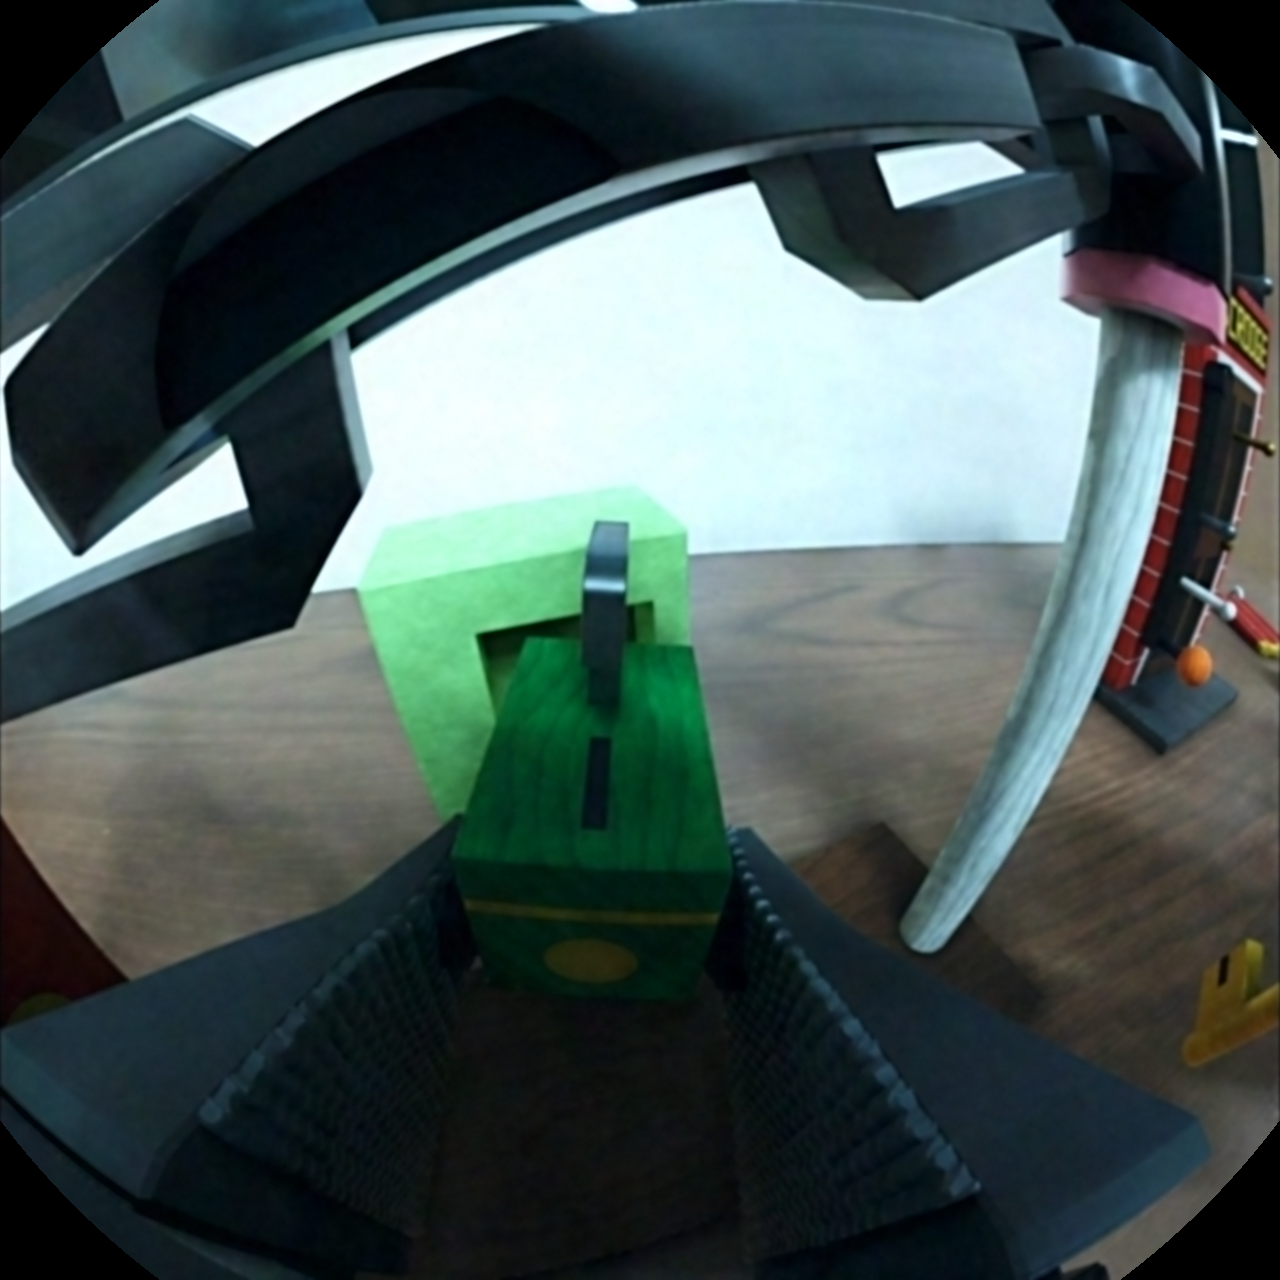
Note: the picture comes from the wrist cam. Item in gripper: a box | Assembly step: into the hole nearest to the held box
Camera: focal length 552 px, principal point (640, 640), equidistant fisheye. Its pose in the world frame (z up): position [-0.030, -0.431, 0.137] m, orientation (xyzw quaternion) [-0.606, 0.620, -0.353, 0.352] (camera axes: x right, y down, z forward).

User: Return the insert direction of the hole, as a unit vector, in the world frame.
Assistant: [0.96, 0.26, 0.00]
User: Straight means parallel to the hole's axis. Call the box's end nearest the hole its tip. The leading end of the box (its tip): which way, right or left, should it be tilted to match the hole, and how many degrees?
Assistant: Left, 15.0°
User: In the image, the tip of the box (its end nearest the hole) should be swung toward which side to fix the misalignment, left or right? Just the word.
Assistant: left
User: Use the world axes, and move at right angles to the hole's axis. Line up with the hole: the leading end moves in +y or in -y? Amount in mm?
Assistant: 4.7 mm +y
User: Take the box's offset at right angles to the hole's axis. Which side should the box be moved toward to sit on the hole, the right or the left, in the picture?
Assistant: left
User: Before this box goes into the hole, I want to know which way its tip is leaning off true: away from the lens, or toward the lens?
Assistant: Away from the lens
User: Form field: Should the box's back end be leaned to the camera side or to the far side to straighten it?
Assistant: The back end should be leaned 6.2° to the far side.
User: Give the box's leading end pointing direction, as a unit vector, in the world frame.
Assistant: [1.00, -0.01, -0.04]
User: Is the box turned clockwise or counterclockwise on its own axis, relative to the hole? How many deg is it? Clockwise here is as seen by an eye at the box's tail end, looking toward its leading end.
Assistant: 7.3° clockwise
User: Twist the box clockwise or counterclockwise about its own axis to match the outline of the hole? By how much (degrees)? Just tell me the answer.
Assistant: 7.3° counterclockwise
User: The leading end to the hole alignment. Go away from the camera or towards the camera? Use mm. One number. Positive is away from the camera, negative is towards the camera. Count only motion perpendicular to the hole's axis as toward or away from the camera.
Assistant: -1.9
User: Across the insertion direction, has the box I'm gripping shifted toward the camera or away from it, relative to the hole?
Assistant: It has shifted away from the camera.
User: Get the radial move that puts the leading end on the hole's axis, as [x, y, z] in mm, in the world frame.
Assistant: [-1.3, 4.7, 0.8]
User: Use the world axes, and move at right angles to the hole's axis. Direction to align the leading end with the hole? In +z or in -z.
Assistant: +z
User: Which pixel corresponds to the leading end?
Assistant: (606, 713)
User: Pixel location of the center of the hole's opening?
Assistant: (576, 694)
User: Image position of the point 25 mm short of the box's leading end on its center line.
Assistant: (600, 798)
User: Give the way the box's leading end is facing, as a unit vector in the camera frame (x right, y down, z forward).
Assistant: [-0.01, -0.46, 0.89]
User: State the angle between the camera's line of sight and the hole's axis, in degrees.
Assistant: 36.3
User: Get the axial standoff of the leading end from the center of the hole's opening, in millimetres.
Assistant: 7.2
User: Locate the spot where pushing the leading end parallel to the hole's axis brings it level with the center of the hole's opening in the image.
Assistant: (599, 694)
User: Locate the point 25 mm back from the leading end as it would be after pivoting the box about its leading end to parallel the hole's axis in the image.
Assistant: (641, 798)
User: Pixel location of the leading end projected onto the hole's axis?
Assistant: (583, 714)
